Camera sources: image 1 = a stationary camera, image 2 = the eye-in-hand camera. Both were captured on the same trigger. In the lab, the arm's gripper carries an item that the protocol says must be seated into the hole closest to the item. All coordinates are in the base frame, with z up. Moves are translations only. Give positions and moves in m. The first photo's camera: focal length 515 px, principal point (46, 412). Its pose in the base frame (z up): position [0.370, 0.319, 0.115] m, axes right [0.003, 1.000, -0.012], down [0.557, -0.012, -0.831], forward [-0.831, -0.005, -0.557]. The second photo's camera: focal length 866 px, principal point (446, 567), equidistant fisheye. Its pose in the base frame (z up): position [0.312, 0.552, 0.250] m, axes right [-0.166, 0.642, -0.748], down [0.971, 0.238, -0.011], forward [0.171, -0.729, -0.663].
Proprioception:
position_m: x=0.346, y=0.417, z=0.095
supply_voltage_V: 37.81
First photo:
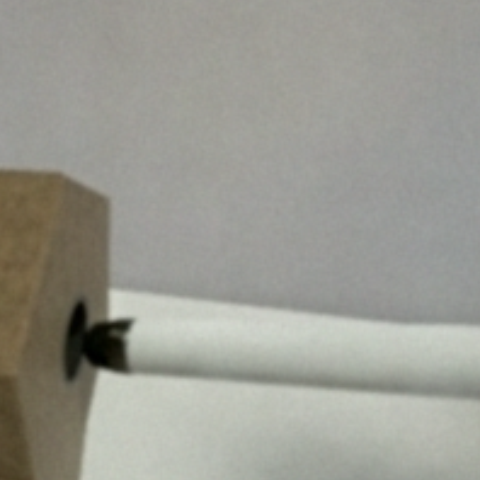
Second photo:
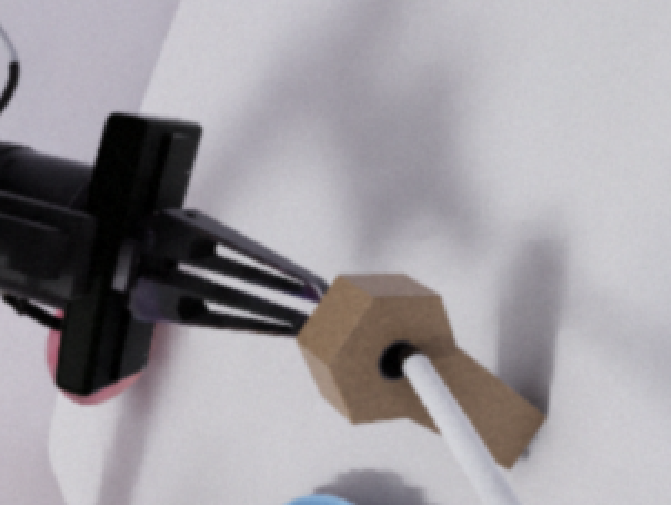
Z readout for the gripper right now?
0.095
